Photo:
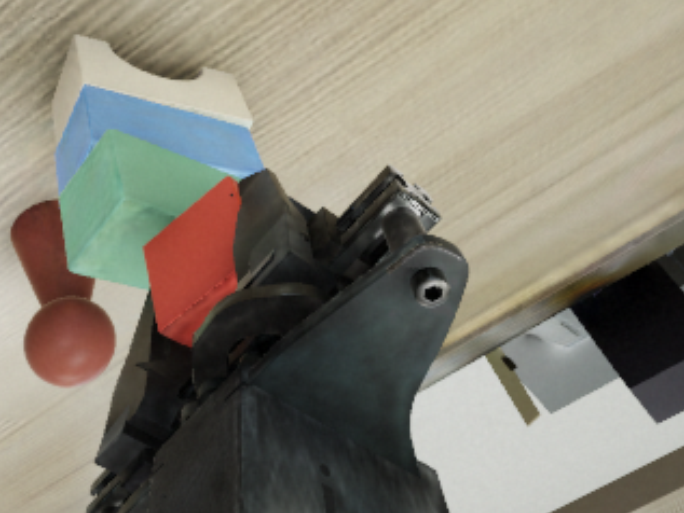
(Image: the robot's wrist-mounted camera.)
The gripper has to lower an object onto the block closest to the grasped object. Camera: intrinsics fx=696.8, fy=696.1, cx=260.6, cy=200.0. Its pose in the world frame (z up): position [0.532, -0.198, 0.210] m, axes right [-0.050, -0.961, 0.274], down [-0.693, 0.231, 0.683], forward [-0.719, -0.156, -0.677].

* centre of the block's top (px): (186, 263)
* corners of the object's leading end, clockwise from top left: (141, 246), (223, 170), (299, 227), (222, 294)
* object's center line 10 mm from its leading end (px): (231, 262)
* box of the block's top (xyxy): [65, 197, 294, 314]
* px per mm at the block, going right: 3.7
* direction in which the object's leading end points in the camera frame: [-0.25, -0.59, 0.76]
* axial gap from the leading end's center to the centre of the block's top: 0.0052 m
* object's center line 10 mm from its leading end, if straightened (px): (232, 265)
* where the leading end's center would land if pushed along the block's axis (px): (218, 222)
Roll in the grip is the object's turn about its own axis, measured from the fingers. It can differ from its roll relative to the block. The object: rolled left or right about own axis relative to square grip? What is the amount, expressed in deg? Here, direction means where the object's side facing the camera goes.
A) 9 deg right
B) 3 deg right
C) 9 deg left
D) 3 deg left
A
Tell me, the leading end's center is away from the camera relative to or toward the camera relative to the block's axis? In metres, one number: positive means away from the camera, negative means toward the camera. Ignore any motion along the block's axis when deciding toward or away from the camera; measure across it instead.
-0.0123
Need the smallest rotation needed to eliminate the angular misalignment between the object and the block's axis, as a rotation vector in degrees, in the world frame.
[1, -7, 0]
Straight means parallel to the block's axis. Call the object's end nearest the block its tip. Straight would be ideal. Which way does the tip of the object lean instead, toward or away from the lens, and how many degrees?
Away from the lens, 7°
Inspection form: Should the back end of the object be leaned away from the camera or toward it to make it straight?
The back end should be leaned 7° away from the camera.
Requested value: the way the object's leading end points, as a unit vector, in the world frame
[-0.13, -0.01, -0.99]
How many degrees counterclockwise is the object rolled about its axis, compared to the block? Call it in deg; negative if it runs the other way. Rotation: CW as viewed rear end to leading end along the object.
-11
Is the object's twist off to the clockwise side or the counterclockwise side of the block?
clockwise
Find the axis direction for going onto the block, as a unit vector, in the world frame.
[0.00, 0.00, -1.00]
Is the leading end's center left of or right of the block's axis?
right
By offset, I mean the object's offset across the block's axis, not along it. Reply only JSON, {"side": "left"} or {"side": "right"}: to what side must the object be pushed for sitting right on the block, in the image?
{"side": "left"}
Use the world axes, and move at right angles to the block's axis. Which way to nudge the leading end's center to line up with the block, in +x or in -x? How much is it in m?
-x, 0.0132 m
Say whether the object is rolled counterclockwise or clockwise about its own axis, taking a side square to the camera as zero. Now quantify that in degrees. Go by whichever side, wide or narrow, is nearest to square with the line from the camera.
counterclockwise, 30 deg
